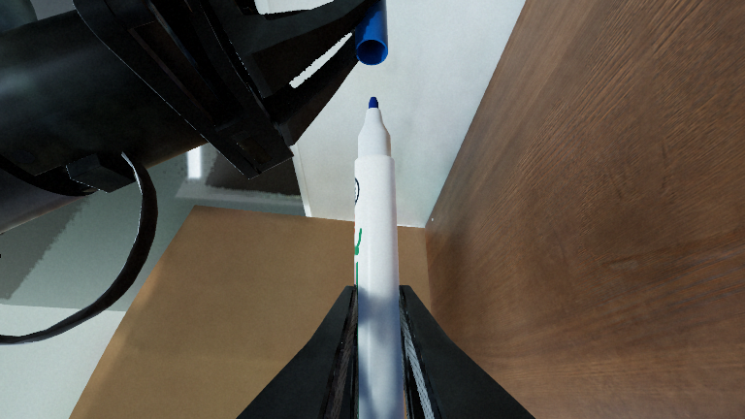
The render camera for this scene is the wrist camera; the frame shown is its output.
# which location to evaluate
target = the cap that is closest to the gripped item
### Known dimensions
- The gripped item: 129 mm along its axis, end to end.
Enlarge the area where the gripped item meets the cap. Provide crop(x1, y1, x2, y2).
crop(290, 0, 490, 200)
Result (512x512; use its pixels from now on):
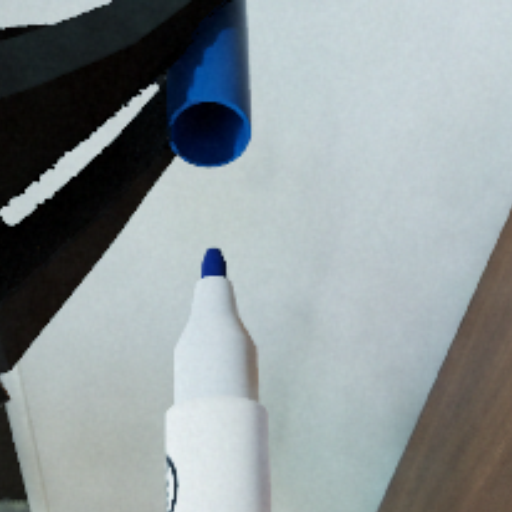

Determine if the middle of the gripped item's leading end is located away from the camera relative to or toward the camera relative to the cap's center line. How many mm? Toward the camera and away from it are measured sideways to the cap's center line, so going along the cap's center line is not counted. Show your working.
Leading end at (213, 248), cap at (209, 134)
Gap along the axis ≈ 30.0 mm
Pushed straight in, it lands at (213, 98)
Its miss has a component of 36.2 px toward the camera
Scale that way ≈ 4.91 px/mm
Offset = 36.2 / 4.91 = 7.4 mm
Final answer: Toward, 7.4 mm

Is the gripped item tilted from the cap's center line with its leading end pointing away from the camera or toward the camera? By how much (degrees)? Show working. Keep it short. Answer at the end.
If it were straight, the gripped item would be seen about 51° from end-on
It's seen about 57° from end-on
Its back end leans 57 - 51 = 6° away from the camera, so its leading end points toward the camera
Final answer: Toward, 6 degrees
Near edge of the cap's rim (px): (208, 101)
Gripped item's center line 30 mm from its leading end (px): (216, 429)
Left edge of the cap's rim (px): (171, 134)
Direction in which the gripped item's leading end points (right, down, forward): [-0.02, -0.98, 0.18]
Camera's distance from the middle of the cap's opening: 14.3 cm
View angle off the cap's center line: 44 degrees
